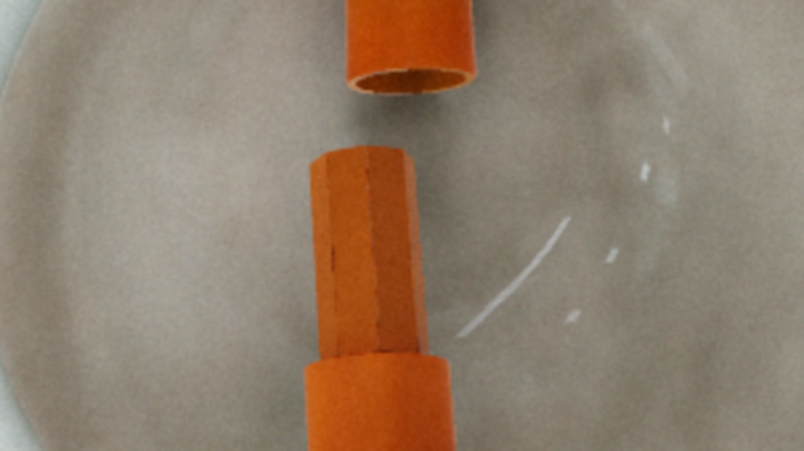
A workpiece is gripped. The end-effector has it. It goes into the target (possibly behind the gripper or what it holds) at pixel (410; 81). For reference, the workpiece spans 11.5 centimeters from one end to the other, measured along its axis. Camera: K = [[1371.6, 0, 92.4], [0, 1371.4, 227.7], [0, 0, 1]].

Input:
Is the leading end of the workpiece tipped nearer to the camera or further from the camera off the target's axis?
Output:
Further
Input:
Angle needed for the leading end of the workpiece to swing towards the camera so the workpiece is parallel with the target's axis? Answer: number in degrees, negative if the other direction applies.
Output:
10
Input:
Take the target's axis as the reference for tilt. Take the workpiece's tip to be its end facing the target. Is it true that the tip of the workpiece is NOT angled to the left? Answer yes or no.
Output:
no
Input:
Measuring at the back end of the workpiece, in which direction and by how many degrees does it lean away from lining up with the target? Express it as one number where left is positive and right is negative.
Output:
-2°
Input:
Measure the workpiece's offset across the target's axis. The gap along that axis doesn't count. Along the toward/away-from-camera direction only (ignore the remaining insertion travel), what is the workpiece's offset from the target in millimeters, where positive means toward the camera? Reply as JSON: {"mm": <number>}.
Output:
{"mm": 10}
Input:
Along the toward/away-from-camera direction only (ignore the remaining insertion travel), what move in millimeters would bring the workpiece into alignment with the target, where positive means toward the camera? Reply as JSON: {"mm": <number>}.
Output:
{"mm": -10}
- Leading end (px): x=361, y=162
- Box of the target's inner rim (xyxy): [356, 69, 466, 92]
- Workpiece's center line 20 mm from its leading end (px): x=371, y=312
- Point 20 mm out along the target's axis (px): x=415, y=225
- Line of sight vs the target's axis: 78°
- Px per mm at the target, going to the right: 7.5
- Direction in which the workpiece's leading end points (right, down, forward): [-0.01, -0.96, 0.29]
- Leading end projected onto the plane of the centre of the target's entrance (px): x=358, y=68
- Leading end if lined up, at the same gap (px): x=413, y=172
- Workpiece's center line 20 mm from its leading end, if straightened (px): x=365, y=316
